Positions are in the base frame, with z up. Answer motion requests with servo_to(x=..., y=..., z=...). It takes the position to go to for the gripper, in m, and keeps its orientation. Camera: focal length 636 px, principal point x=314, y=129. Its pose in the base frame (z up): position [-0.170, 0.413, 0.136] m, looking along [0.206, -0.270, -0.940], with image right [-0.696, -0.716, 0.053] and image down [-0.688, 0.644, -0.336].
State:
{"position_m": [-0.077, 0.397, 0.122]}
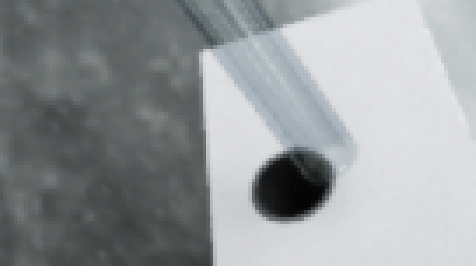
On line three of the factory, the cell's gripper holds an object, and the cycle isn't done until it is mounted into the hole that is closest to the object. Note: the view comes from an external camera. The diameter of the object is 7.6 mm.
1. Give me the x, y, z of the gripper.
[-0.077, 0.397, 0.122]
